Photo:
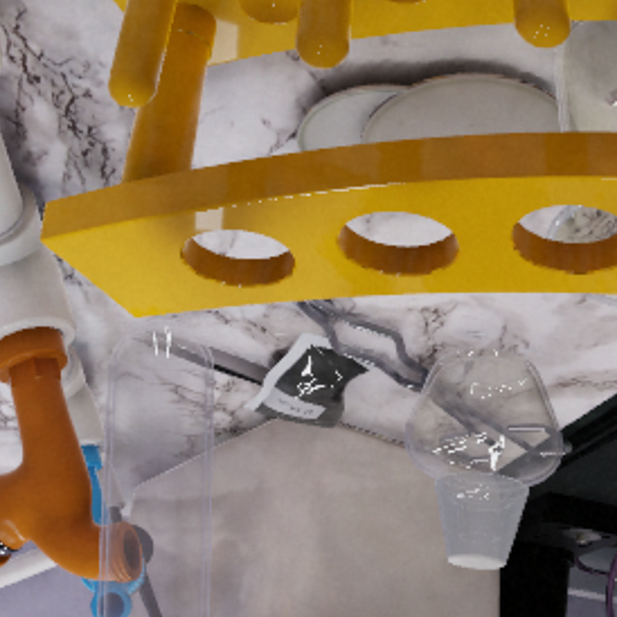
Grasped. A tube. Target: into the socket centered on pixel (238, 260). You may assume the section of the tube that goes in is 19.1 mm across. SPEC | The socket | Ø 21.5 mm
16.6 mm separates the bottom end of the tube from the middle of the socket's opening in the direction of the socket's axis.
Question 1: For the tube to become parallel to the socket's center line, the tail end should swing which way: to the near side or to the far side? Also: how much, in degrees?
1° to the far side

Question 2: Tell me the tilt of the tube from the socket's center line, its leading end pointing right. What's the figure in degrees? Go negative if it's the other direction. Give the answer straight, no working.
-5

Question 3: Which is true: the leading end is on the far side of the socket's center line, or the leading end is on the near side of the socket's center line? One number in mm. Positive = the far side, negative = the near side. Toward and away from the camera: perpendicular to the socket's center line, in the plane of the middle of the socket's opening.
0

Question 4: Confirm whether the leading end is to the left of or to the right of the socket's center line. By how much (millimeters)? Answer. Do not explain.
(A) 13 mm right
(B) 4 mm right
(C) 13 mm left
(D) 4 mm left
C

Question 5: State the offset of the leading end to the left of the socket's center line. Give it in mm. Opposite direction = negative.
13

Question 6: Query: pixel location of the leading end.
(163, 324)

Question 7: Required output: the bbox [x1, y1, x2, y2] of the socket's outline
[181, 230, 294, 286]

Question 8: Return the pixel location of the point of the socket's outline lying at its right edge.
(294, 268)

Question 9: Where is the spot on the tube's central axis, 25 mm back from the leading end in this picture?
(158, 447)

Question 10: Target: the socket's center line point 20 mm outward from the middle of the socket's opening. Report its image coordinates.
(227, 349)

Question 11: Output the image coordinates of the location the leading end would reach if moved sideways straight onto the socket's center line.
(229, 333)

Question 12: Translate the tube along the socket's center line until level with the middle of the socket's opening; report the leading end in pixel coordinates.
(174, 251)
